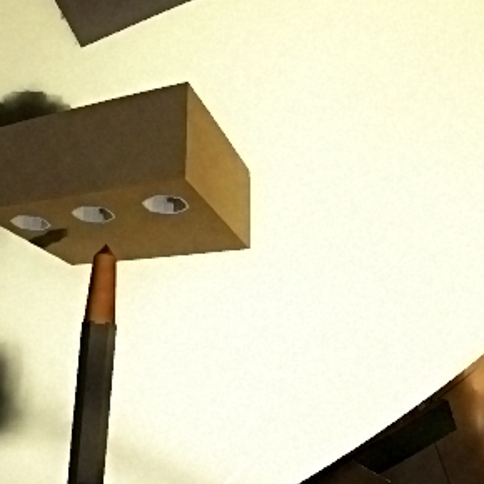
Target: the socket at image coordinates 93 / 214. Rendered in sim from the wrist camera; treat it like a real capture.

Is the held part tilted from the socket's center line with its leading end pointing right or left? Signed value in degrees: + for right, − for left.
0
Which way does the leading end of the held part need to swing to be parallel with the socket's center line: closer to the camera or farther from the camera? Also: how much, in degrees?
Farther, 5°
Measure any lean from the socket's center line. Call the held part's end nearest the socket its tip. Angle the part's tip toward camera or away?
away
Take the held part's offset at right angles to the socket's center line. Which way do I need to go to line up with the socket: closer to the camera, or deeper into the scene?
Deeper into the scene.
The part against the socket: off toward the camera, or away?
toward the camera
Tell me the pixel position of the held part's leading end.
(106, 244)
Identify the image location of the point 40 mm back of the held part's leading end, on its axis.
(90, 422)
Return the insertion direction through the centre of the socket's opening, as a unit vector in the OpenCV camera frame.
[0.09, -0.92, 0.38]
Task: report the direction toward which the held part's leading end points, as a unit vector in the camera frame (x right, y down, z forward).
[0.08, -0.95, 0.30]
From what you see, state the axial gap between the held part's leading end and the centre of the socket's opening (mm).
9.1 mm
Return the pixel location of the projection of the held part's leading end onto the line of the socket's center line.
(89, 250)
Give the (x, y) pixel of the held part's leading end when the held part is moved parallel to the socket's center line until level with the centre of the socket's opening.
(109, 206)
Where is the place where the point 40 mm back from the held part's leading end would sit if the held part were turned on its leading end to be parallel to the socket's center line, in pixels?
(89, 422)
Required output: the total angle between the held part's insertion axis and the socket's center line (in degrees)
5°
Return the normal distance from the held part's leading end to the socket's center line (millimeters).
6.9 mm
